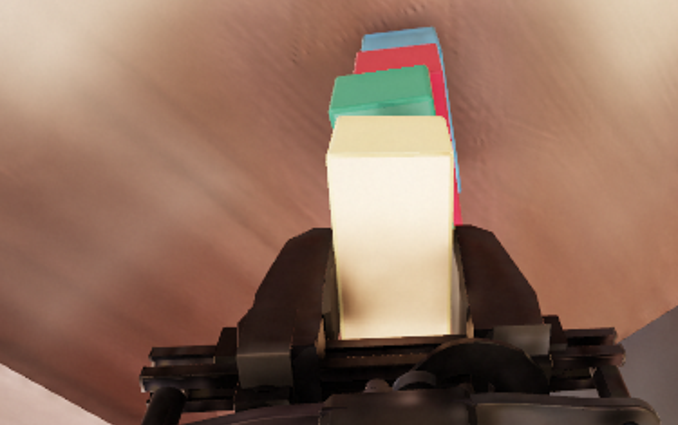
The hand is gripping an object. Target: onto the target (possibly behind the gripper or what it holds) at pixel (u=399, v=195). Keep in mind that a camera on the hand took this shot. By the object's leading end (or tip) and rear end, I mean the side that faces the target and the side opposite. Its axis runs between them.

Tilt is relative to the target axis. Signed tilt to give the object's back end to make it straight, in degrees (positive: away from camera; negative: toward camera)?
+5.5°
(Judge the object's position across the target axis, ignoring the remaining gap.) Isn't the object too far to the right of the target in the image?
No
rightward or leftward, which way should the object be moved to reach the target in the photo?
rightward
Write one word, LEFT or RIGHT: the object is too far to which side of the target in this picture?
LEFT
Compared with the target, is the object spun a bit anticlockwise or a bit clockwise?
clockwise
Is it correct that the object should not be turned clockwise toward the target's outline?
Yes
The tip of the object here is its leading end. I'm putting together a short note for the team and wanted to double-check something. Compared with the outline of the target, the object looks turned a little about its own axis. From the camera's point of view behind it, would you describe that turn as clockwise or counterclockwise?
Clockwise
